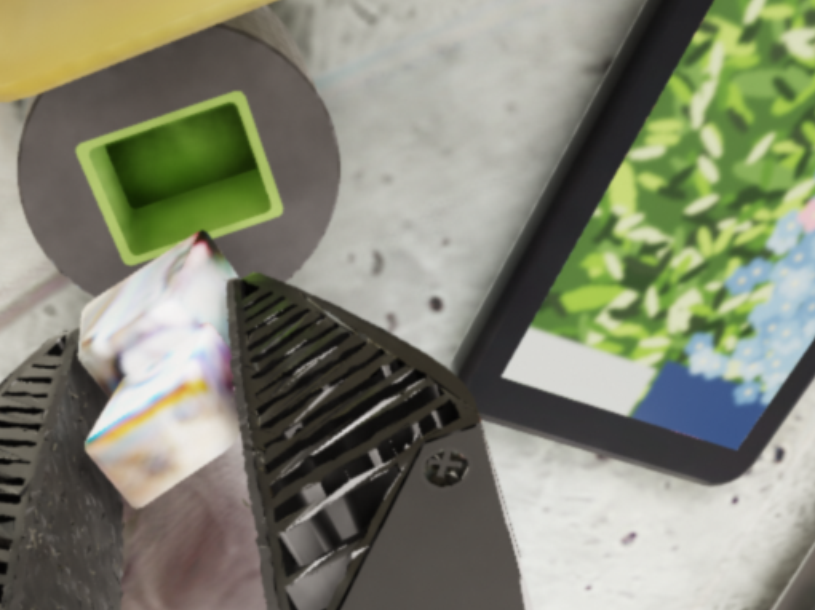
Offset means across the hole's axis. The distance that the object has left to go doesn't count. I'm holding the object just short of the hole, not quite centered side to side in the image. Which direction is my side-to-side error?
Leftward.
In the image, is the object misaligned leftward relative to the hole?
Yes
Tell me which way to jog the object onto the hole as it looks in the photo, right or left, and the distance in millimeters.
Right, 3.1 millimeters
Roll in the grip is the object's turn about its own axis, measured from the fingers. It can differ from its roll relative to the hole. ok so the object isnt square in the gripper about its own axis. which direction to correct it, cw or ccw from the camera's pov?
cw
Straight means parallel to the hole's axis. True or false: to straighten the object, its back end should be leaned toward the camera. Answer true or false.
false
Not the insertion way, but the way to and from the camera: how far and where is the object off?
12.2 mm too far from the camera
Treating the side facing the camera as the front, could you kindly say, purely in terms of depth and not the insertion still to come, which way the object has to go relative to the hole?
Toward the front
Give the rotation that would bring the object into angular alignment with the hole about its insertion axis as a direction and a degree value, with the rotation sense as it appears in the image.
clockwise 13.8 deg
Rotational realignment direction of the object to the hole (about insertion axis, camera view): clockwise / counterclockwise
clockwise
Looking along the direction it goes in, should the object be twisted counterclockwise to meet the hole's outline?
No.
